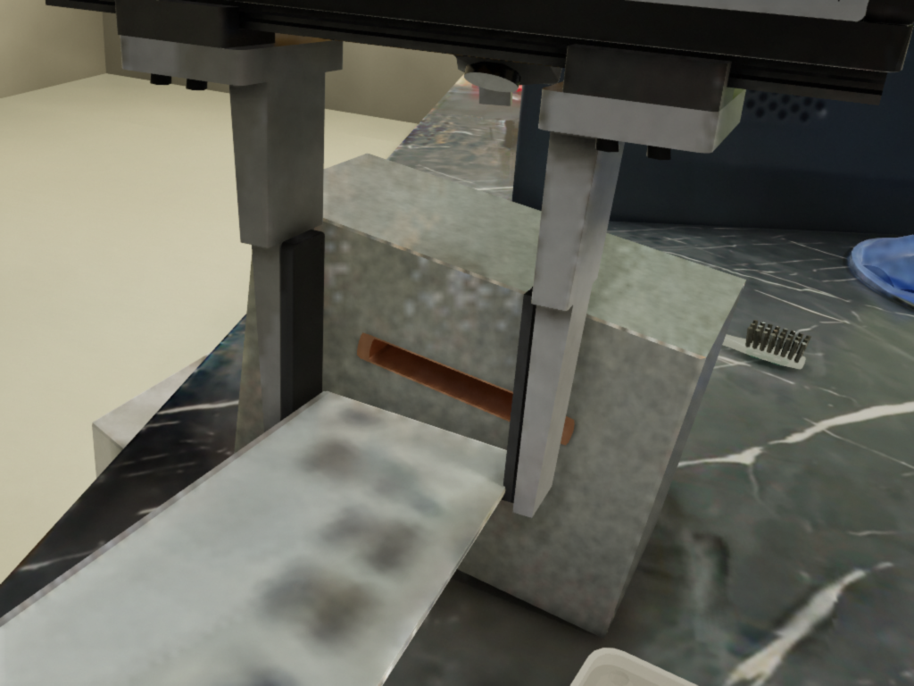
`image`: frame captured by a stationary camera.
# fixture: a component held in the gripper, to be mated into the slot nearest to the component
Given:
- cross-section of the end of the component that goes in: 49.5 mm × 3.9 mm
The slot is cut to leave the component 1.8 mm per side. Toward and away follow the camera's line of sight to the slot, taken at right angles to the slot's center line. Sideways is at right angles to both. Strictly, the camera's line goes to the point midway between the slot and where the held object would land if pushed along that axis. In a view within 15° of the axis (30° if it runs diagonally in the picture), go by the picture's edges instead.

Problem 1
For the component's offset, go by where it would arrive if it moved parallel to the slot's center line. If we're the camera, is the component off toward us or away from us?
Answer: toward us
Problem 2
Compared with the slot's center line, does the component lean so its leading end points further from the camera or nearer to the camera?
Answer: further
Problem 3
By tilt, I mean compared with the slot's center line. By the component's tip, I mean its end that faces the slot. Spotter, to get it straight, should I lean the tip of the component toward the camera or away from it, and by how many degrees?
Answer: Toward the camera, 6°
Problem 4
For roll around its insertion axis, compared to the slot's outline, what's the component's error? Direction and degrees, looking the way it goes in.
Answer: Counterclockwise 3°
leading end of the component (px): (420, 426)
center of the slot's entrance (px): (461, 385)
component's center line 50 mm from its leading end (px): (311, 536)
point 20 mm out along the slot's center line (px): (425, 420)
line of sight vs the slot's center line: 35°
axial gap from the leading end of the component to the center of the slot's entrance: 0.0283 m
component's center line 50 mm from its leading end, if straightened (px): (292, 550)
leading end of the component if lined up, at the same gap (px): (409, 435)
